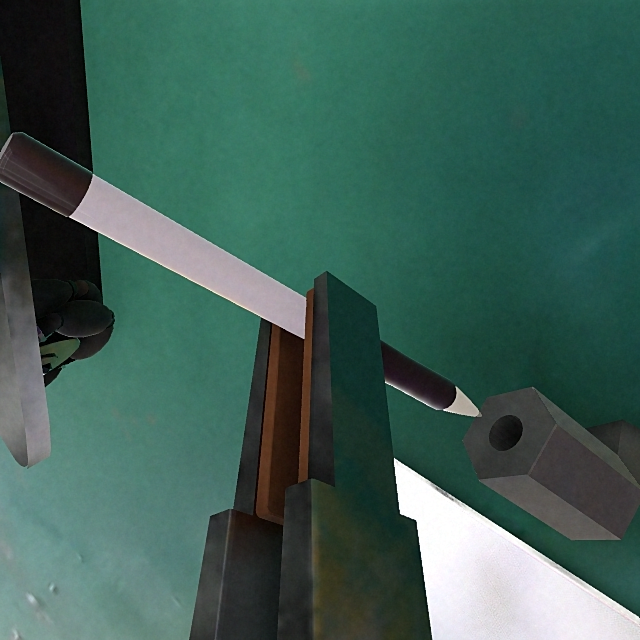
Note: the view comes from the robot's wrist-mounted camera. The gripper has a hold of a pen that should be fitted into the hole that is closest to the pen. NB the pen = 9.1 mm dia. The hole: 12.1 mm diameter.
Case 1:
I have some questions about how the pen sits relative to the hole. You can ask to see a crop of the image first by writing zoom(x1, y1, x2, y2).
zoom(390, 360, 530, 500)
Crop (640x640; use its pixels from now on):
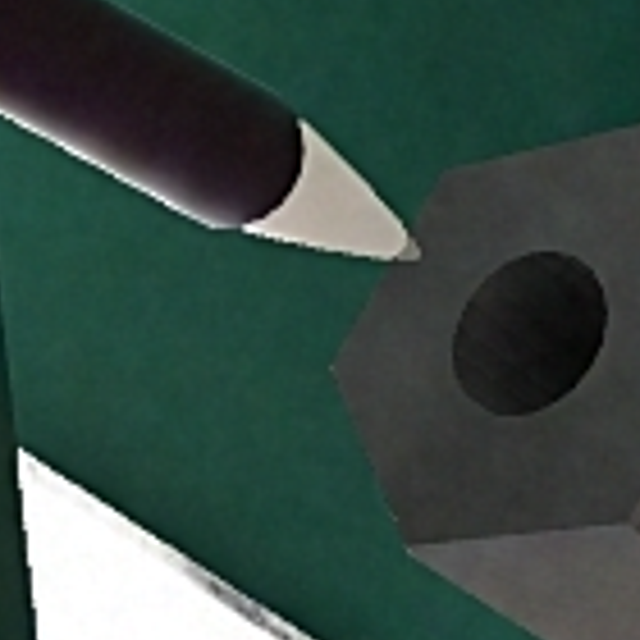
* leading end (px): (416, 254)
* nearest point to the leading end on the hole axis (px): (415, 251)
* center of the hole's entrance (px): (527, 332)
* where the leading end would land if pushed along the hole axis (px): (528, 335)
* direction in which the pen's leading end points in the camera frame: [0.70, 0.39, 0.60]
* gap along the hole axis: 1.23 cm
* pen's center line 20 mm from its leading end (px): (246, 161)
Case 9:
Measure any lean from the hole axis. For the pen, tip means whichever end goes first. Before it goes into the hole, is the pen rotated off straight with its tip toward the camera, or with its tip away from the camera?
It's rotated with its tip away from the camera.
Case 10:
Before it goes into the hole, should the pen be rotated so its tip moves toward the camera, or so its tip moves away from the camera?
It should be rotated so its tip moves toward the camera.
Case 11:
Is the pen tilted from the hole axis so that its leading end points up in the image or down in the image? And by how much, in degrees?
4° up
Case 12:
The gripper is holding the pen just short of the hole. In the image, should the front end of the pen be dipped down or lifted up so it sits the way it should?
down
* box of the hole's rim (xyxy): [452, 251, 607, 415]
